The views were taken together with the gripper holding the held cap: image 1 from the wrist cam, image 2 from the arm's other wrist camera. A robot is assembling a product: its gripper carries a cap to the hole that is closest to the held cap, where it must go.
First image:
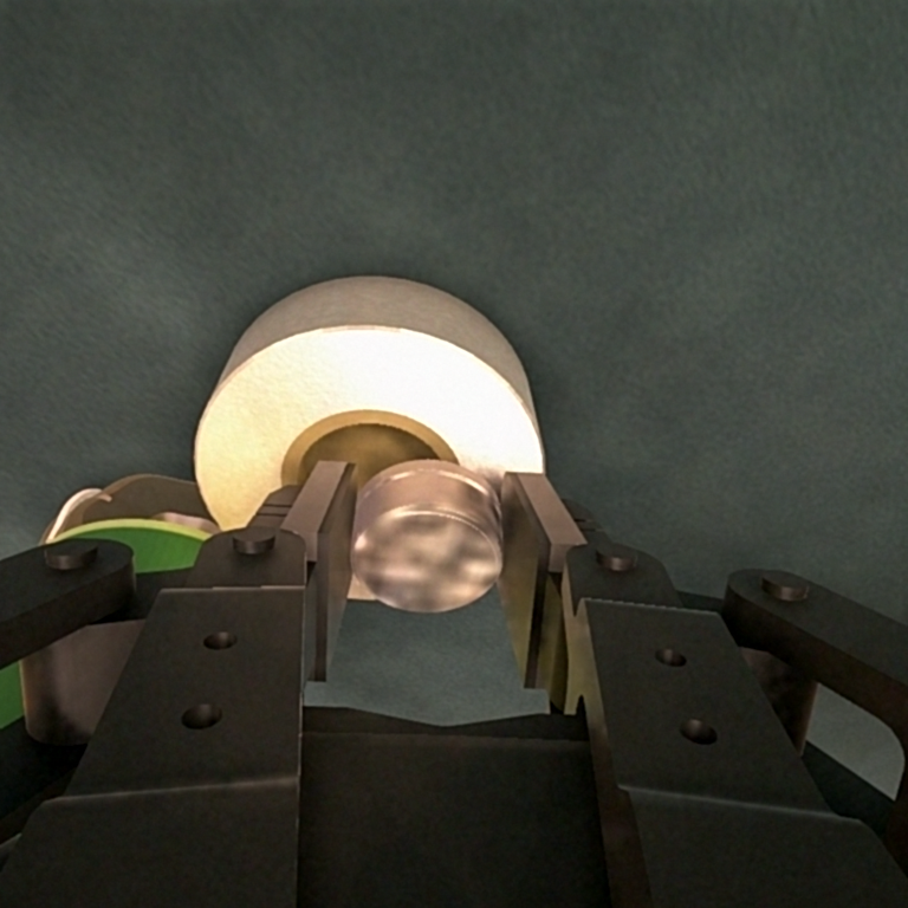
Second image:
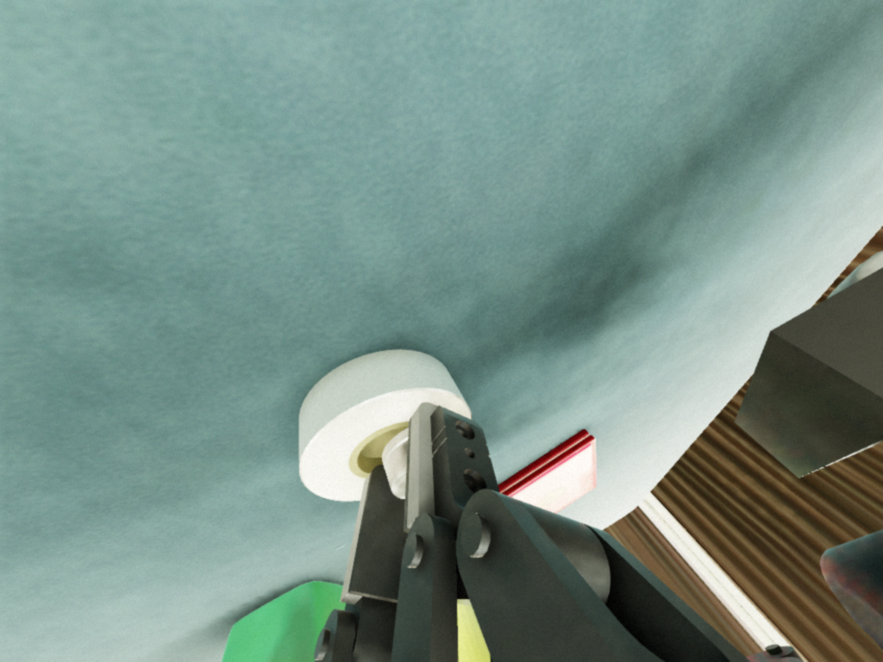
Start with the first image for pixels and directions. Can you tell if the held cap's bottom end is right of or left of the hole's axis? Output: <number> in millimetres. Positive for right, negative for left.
11
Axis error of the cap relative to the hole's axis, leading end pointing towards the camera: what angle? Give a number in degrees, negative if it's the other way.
0
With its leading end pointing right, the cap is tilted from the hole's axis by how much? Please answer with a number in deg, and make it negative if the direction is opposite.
0
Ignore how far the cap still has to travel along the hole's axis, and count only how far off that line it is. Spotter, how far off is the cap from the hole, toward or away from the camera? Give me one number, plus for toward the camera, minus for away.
-3 mm
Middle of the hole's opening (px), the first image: (372, 485)
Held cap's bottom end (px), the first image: (427, 517)
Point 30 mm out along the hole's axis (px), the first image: (360, 605)
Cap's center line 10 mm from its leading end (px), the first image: (427, 555)
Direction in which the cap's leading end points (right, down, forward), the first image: [-0.02, -0.60, 0.80]
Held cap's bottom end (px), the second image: (419, 445)
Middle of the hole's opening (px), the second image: (395, 451)
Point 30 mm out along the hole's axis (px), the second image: (420, 536)
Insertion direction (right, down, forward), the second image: [-0.37, -0.56, 0.74]
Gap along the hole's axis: 5 mm
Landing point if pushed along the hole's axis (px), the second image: (415, 433)
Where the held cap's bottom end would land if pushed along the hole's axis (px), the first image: (427, 499)
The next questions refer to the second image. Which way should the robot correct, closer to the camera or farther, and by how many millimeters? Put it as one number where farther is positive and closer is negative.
+6 mm
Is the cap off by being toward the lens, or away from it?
Toward the lens, 6 mm.
